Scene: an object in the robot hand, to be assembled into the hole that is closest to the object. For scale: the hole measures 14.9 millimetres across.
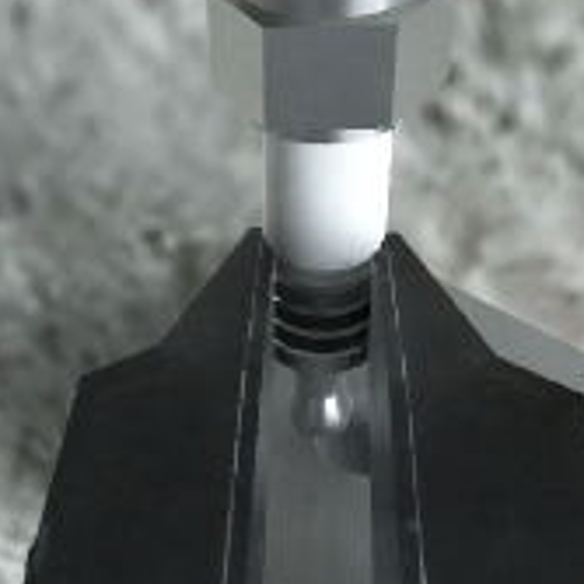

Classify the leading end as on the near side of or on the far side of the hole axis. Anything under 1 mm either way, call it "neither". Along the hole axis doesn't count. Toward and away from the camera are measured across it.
near side
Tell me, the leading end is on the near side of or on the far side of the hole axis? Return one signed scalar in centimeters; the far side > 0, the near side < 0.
-0.30
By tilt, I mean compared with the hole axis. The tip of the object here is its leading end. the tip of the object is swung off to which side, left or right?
left
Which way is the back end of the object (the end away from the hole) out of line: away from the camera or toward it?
Toward it
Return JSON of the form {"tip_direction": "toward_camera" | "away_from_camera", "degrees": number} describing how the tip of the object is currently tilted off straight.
{"tip_direction": "away_from_camera", "degrees": 5}
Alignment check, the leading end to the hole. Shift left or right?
right
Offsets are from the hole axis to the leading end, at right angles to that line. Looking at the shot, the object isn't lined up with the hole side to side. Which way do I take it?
Right
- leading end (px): [319, 418]
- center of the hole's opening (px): [389, 429]
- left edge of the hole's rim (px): [313, 436]
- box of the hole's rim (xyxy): [313, 385, 467, 477]
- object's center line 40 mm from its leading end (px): [328, 31]
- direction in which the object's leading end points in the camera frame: [0.10, 0.77, 0.63]
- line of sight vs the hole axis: 52 degrees
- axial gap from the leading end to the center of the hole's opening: 0.44 cm
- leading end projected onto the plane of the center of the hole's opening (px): [323, 453]
